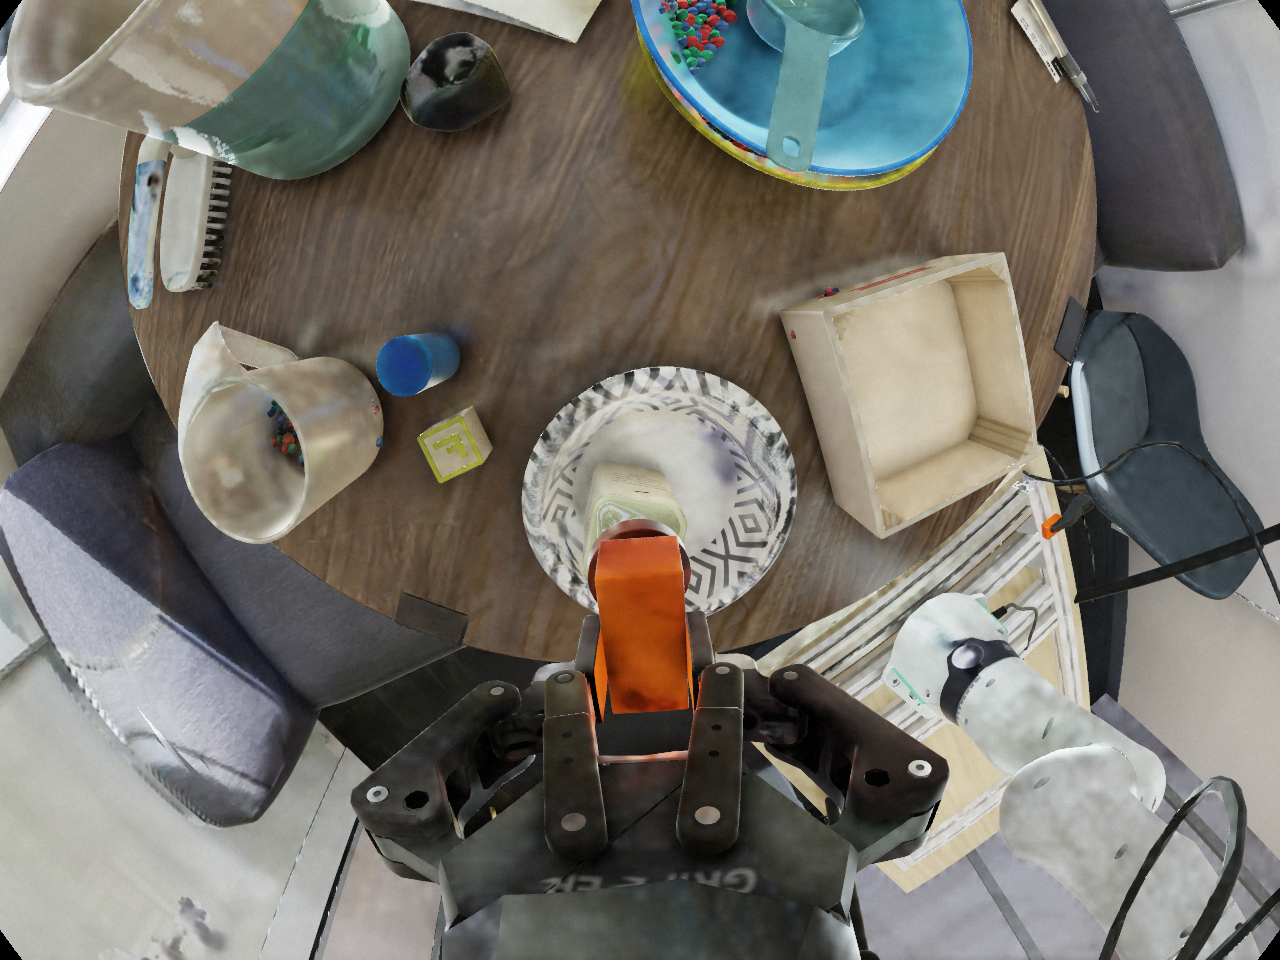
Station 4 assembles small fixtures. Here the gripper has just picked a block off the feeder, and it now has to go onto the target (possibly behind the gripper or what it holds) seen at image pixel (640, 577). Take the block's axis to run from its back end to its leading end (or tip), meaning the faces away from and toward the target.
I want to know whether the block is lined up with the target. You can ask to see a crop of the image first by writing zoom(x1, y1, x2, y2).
zoom(520, 430, 780, 690)
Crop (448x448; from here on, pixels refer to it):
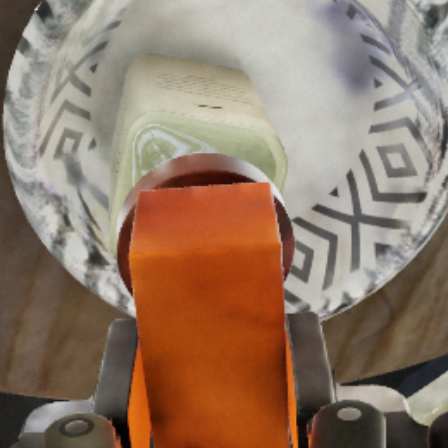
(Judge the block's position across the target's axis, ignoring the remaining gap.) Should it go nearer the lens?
Yes
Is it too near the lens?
No
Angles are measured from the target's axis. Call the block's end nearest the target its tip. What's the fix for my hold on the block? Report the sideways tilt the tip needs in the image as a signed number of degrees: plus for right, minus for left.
-5°
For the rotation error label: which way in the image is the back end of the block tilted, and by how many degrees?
Left, 5°
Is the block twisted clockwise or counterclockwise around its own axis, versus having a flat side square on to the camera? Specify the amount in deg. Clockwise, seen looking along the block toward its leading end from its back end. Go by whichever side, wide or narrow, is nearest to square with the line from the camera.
3 degrees counterclockwise
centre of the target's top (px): (207, 253)
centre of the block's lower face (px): (213, 303)
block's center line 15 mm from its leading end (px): (214, 340)
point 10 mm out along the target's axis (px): (211, 273)
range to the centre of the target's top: 22.5 cm
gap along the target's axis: 18.4 mm
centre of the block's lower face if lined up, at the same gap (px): (215, 291)
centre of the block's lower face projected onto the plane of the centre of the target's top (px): (205, 265)
